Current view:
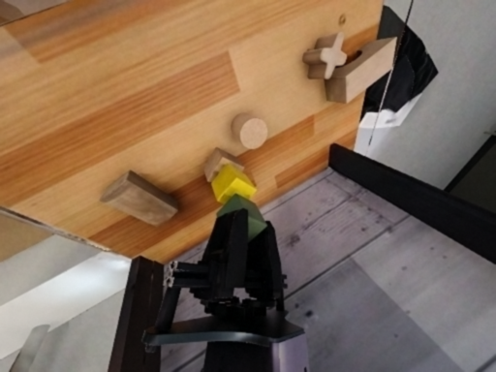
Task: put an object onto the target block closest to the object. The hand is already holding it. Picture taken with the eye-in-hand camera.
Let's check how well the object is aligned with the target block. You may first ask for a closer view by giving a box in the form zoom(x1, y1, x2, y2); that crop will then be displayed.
zoom(180, 160, 280, 260)
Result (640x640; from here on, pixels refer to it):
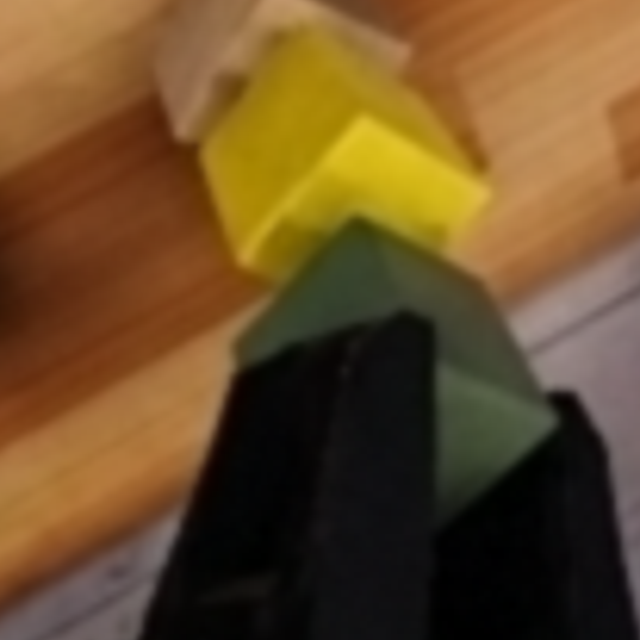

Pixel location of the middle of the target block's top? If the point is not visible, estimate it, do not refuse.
(372, 230)

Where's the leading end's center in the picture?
(360, 311)

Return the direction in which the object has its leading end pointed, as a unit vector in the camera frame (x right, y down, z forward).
[-0.31, -0.58, 0.76]

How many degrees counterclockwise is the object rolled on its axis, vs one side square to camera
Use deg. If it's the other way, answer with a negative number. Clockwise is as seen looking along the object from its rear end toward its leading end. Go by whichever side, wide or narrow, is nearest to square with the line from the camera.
34

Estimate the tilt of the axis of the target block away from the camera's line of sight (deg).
43°

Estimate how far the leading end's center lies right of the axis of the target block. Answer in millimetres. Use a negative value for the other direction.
-7

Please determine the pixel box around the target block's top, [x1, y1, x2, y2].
[233, 113, 498, 328]

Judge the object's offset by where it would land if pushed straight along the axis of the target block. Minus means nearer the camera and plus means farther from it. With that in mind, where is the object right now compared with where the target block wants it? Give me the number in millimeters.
+9 mm

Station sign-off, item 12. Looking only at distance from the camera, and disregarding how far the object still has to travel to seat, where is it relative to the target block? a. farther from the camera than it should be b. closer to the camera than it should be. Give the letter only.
a
